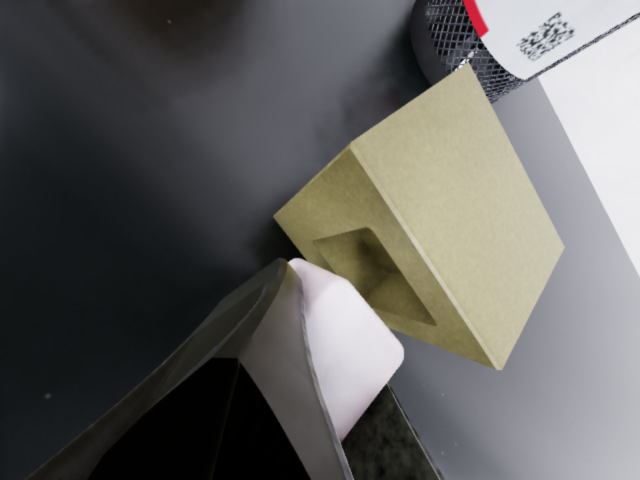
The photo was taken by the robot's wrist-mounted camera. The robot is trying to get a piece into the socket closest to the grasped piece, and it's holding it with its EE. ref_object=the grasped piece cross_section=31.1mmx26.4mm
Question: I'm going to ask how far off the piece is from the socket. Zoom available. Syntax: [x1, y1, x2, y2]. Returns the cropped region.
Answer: [220, 180, 480, 440]
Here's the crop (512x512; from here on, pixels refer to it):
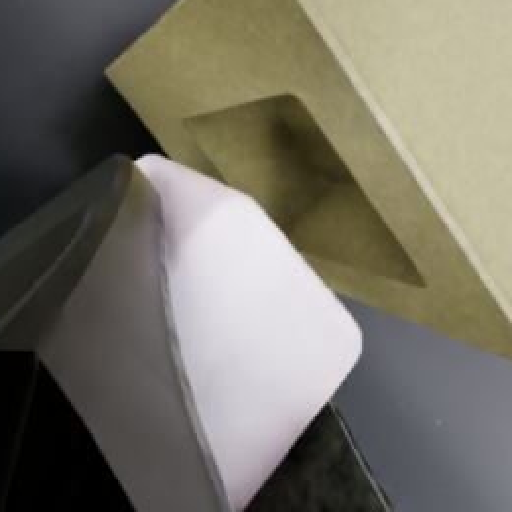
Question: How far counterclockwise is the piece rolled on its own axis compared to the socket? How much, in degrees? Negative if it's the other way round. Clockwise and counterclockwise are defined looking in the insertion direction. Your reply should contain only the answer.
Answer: -6
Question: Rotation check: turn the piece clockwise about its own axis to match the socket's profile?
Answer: No
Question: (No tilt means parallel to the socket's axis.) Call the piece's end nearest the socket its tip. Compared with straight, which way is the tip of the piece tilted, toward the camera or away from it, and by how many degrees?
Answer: Toward the camera, 8°
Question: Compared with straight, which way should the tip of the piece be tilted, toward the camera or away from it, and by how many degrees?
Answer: Away from the camera, 8°
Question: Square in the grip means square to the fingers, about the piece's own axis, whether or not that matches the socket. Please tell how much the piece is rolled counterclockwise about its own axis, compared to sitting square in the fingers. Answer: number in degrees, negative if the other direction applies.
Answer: 1
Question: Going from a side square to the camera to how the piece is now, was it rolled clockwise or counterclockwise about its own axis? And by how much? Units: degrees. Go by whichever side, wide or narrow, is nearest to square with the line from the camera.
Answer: Clockwise, 32°
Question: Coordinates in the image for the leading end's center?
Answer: [245, 226]
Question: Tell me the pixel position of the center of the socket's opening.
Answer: [280, 188]
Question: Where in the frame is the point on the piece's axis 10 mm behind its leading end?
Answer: [193, 282]
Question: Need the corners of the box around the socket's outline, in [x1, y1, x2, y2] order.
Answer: [179, 90, 433, 291]
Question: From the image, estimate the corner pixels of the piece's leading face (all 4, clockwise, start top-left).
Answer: [153, 146], [246, 185], [375, 341], [244, 248]
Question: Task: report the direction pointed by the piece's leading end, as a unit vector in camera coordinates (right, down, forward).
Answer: [0.70, -0.67, 0.24]
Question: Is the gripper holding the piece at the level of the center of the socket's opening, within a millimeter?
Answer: No
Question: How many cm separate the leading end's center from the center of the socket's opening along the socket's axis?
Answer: 0.77 cm
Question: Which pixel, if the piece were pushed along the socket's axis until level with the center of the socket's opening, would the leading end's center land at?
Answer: [281, 189]
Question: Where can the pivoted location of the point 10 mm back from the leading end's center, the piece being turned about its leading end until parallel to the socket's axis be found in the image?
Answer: [192, 281]
